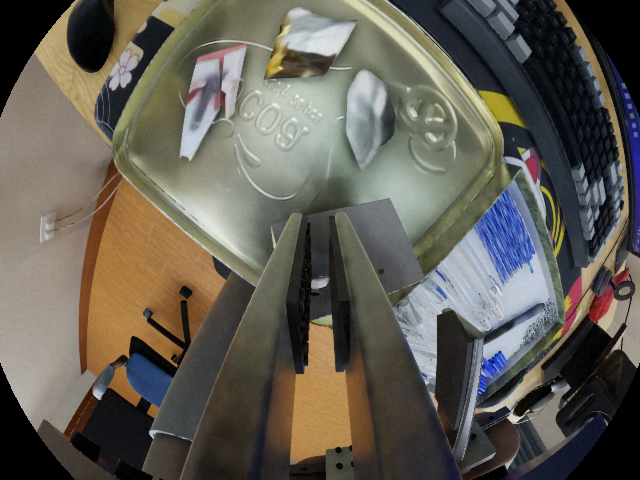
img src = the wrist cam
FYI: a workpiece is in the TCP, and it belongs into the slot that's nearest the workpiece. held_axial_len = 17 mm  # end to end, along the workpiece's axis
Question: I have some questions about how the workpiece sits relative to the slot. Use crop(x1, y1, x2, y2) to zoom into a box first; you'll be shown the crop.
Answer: crop(260, 220, 360, 320)
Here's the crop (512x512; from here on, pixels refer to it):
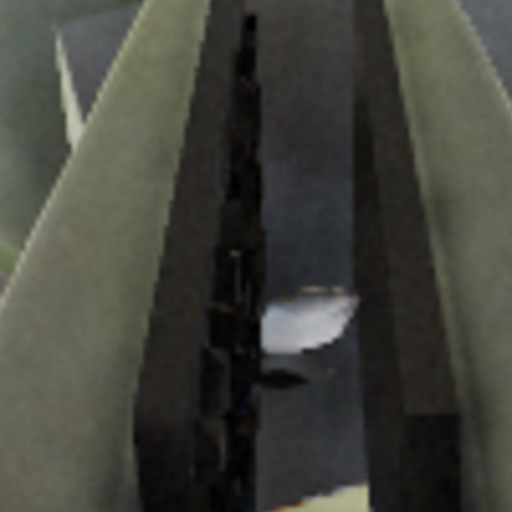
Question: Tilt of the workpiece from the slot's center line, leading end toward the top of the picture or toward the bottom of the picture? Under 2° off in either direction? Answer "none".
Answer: none
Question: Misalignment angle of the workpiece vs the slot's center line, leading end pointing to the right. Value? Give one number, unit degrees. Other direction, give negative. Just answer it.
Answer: 1.0
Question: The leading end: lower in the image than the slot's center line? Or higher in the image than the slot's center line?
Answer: Higher
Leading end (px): (290, 341)
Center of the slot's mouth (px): (285, 370)
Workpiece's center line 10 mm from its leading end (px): (305, 317)
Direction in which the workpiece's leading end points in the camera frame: [-0.12, 0.37, 0.92]
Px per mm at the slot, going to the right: 11.7
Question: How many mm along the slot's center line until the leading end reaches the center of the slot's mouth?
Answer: Hard to tell from nearly end-on: about 1 to 12 mm. A side view would help.
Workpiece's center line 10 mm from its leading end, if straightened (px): (307, 317)
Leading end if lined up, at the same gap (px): (291, 363)
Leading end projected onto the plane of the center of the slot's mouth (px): (285, 349)
